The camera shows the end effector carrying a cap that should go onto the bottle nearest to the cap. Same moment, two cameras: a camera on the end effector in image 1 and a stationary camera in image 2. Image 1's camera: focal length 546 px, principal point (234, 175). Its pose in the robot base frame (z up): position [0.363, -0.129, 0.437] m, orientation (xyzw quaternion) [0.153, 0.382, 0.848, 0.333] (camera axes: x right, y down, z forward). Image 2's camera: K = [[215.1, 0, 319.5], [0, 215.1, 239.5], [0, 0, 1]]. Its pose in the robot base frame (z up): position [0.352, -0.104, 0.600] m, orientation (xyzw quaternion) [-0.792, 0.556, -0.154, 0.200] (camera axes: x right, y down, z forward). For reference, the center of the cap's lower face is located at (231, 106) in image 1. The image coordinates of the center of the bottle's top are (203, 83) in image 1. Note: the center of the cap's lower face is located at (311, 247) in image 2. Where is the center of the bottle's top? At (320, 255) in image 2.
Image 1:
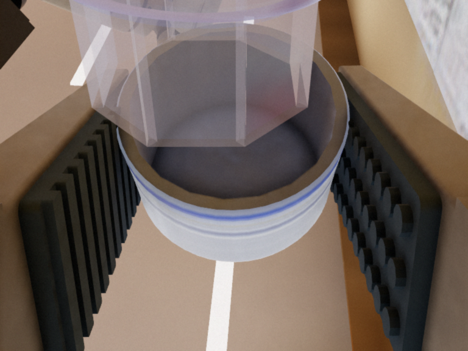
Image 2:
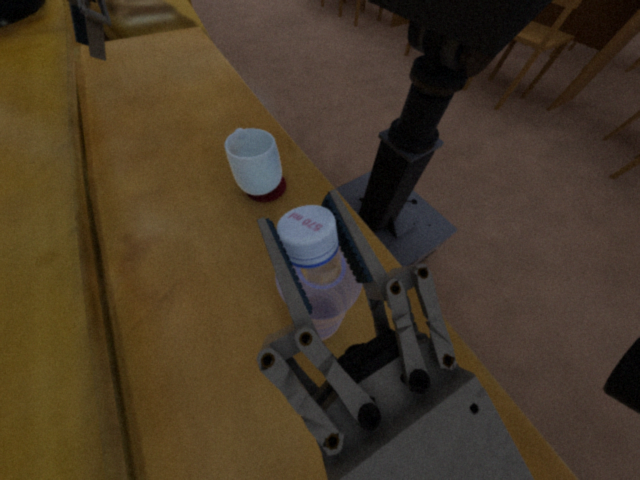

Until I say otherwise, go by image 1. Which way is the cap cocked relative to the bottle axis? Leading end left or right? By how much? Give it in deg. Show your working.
Leading end at (231, 106)
20 mm back along its center line: (234, 174)
If it were straight, that would be at (232, 205)
The difference has a component of 3.1 px right
At about 5.79 px/mm, that's 3.1 / 5.79 = 0.5 mm
Its rear end leans asin(0.5 / 20) = 1° that way, so its leading end points left
Answer: 1° left
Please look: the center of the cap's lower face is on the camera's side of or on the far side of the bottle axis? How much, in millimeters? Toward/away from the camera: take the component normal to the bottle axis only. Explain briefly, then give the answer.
Image 1: leading end at (231, 106), bottle at (203, 83)
Image 2: leading end at (311, 247), bottle at (320, 255)
Let g be the gap along the axis, d the offset away from image 1's camera, and s the offset to the right in image 1
s ≈ 3.9 mm
In image 1 it looks 3.5 mm out along the axis: 0.85 g - 0.53 d + 0.02 s = 3.5
In image 2 it looks 5.0 mm out along the axis: 0.42 g + 0.8 d - 0.42 s = 5.0
Solving: g = 6.9 mm, d = 4.7 mm
Answer: 4.7 mm to the far side
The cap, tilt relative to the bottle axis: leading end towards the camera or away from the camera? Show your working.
Leading end at (231, 106)
20 mm back along its center line: (234, 174)
If it were straight, that would be at (232, 205)
The difference has a component of 25.9 px away from the camera
At about 3.95 px/mm, that's 25.9 / 3.95 = 6.6 mm
Its rear end leans asin(6.6 / 20) = 19° that way, so its leading end points towards the camera
Answer: towards
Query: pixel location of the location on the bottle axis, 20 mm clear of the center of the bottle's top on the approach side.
(208, 195)
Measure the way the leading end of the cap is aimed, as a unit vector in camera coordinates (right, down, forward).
[-0.02, -0.49, -0.87]
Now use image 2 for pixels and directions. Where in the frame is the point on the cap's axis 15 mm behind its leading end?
(307, 229)
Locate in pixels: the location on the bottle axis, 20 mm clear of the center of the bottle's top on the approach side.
(320, 240)
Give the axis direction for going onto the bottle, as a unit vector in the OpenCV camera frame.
[-0.02, 0.49, 0.87]
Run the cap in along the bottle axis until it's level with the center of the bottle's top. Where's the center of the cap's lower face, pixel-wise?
(311, 252)
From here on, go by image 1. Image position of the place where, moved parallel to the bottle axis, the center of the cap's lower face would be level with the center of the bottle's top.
(231, 64)
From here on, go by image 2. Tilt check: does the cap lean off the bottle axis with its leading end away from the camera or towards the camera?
towards
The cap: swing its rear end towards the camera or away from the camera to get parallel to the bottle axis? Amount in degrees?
17° towards
